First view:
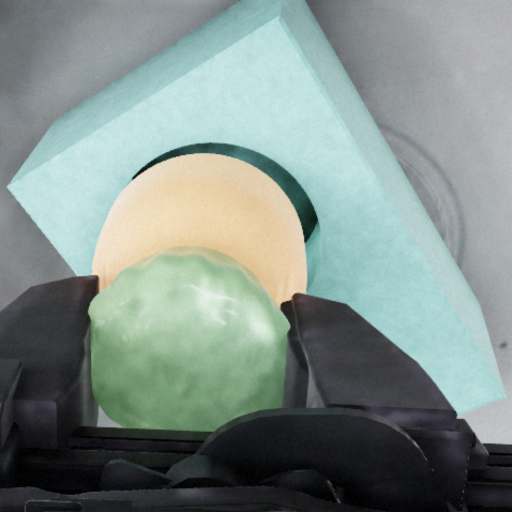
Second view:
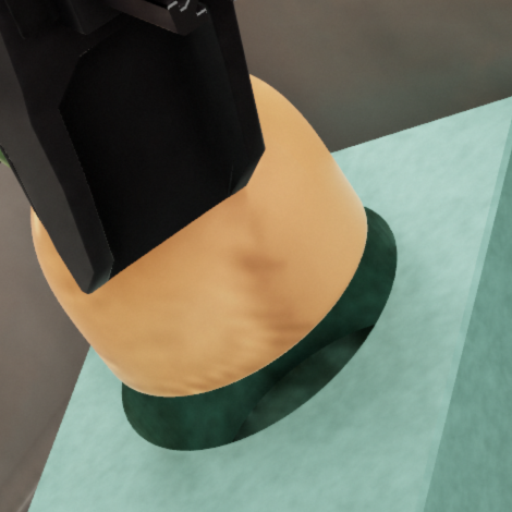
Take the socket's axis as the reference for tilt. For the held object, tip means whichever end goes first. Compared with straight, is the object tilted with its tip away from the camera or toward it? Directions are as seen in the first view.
It's tilted with its tip away from the camera.
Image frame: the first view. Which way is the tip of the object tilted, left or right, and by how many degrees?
Left, 2 degrees
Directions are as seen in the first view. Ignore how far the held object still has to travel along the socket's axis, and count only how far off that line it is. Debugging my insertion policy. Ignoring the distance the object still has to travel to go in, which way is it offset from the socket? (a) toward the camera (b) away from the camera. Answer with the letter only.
a
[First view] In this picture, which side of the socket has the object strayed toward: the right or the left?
It has strayed toward the left.
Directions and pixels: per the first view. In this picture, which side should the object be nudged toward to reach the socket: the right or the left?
It should be nudged toward the right.
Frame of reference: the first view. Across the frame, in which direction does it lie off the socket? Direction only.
left
